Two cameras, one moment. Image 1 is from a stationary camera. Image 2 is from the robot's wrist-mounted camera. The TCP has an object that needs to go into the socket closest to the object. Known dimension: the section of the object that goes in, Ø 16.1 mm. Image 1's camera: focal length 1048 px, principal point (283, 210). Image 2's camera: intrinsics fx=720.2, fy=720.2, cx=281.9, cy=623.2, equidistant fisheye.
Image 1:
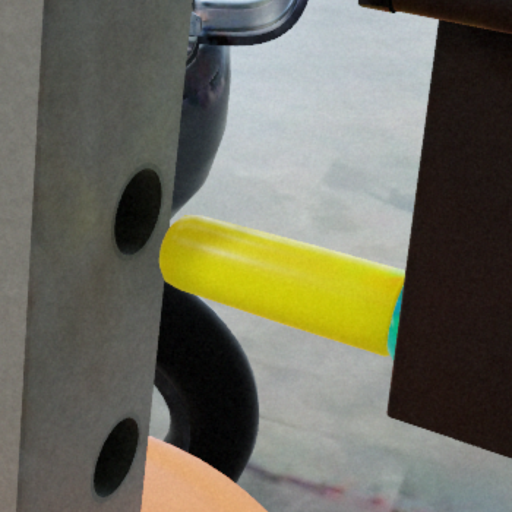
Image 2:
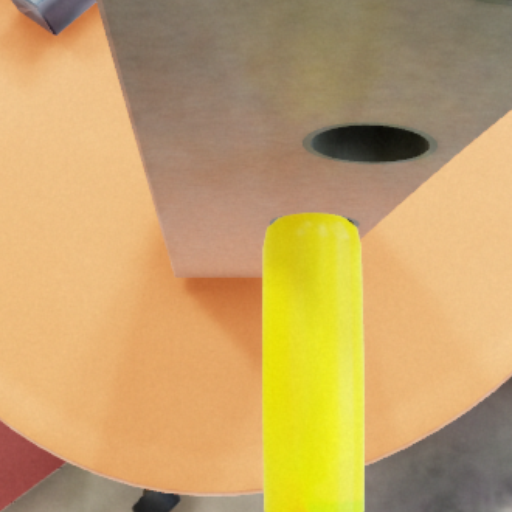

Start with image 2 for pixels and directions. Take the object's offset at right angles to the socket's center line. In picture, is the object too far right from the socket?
No

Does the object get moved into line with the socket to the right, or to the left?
right
